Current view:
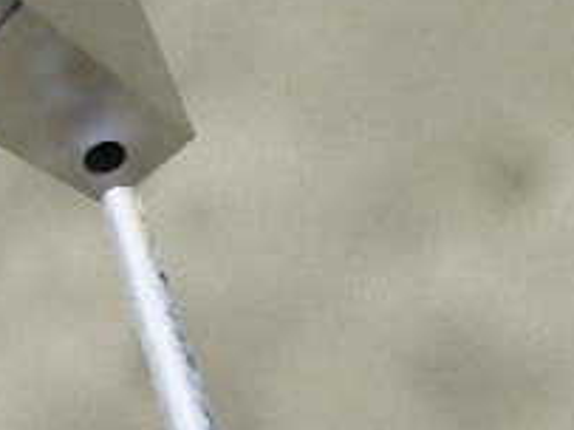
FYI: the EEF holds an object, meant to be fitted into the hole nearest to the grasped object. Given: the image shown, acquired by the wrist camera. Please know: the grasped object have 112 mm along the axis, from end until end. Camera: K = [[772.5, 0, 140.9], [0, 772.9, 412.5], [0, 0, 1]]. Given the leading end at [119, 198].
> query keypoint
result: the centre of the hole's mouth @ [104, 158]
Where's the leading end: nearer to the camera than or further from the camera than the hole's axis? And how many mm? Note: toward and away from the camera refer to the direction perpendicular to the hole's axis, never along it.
Further, 4.1 mm

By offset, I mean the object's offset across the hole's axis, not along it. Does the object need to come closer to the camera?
Yes.

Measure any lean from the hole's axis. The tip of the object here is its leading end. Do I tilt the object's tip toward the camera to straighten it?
Yes.

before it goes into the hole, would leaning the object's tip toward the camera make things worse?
no

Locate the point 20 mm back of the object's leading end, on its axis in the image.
[151, 299]

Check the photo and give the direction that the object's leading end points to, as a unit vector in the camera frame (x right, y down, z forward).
[-0.24, -0.86, 0.45]

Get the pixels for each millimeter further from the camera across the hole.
4.5

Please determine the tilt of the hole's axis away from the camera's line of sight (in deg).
48°

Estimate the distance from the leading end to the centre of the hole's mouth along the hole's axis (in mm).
4.8 mm

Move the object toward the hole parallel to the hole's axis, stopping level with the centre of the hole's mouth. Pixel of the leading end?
[111, 175]
